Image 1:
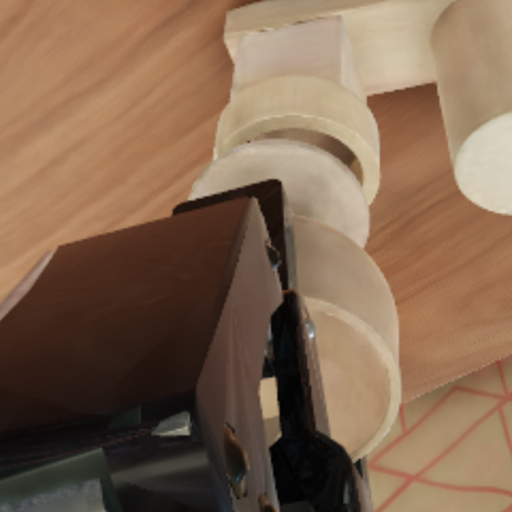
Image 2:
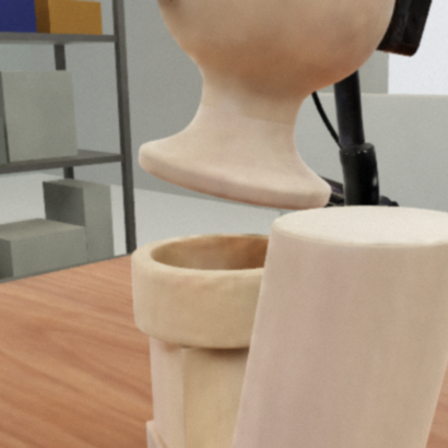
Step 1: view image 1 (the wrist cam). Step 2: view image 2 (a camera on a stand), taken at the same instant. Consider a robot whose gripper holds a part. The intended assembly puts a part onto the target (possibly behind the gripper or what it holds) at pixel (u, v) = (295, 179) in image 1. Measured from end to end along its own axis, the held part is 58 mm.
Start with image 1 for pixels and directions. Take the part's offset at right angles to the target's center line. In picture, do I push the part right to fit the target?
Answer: Yes
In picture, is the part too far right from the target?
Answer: No
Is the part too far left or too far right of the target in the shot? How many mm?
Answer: Left, 3.8 mm
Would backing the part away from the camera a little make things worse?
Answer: No
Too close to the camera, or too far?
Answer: Too close.
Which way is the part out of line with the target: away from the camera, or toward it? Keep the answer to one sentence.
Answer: It is out of line toward the camera.
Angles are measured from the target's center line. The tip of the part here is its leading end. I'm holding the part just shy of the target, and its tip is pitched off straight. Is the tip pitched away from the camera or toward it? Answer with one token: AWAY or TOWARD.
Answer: AWAY
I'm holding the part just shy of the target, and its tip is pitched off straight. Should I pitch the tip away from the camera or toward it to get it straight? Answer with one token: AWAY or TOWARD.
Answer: TOWARD
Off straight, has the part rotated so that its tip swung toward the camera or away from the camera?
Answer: Away from the camera
